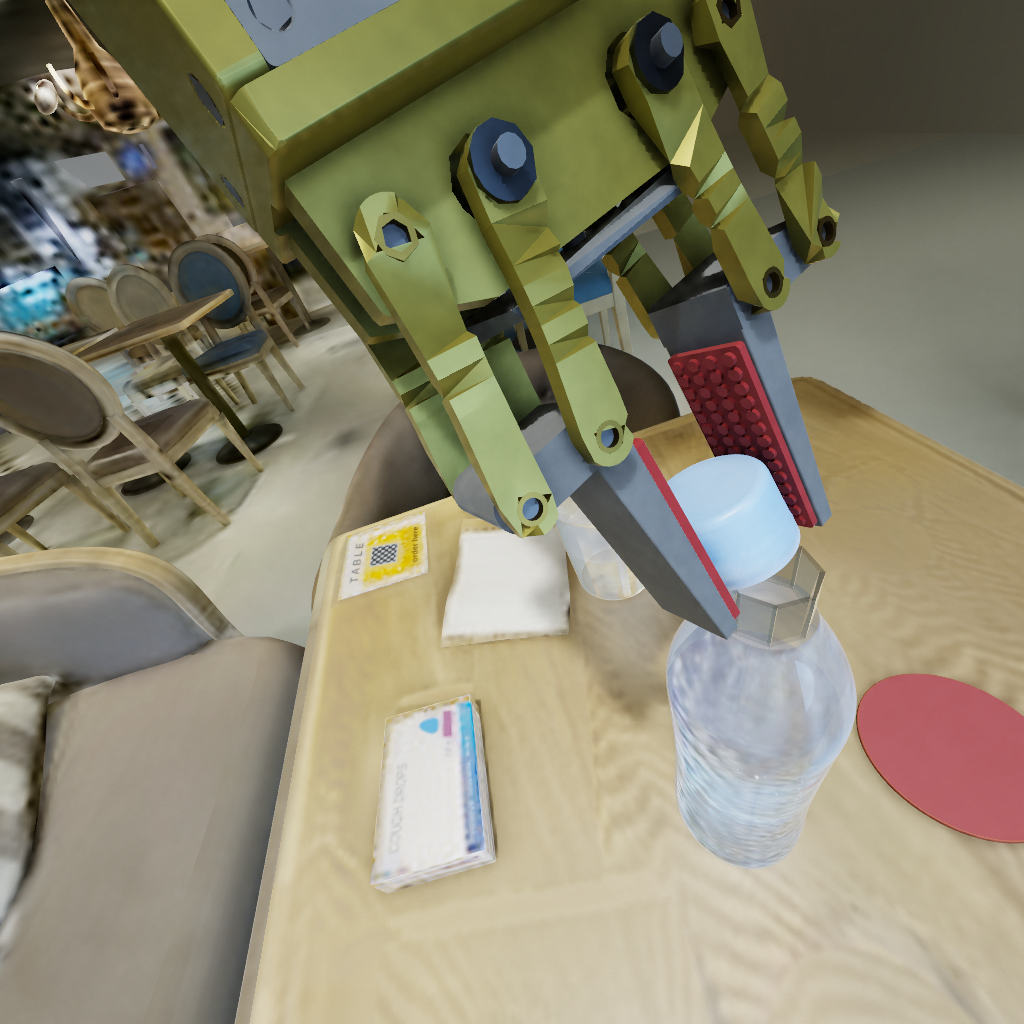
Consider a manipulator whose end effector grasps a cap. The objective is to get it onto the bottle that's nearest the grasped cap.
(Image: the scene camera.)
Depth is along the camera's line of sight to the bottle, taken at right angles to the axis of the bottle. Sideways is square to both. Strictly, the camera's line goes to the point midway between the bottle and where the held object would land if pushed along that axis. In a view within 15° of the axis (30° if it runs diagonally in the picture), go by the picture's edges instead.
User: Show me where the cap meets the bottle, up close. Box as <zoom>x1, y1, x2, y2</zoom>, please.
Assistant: <zoom>610, 400, 880, 670</zoom>
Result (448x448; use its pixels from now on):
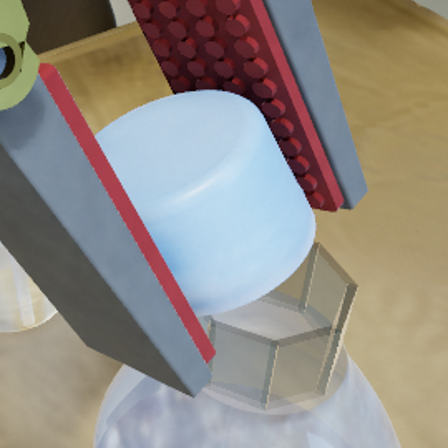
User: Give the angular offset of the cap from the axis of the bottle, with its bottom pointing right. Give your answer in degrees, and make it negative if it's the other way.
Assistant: 24
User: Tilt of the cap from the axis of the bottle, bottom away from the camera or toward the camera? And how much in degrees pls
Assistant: 3° toward
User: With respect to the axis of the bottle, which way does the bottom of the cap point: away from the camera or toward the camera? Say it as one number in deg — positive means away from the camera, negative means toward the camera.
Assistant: -3
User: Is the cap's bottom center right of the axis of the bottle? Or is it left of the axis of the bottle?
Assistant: left
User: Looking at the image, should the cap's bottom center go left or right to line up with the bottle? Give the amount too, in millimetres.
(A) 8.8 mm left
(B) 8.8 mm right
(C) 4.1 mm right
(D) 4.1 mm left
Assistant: B
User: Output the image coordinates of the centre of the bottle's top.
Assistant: (265, 282)
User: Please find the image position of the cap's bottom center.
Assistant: (209, 249)
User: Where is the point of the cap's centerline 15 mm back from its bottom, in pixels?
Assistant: (171, 182)
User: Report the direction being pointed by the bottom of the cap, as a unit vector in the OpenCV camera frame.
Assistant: [0.58, 0.74, 0.35]
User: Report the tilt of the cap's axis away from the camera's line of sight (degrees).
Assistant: 51
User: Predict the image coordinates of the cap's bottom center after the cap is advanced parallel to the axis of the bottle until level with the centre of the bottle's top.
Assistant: (206, 284)
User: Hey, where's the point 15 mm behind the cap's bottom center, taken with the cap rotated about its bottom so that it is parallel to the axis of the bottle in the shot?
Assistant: (214, 183)
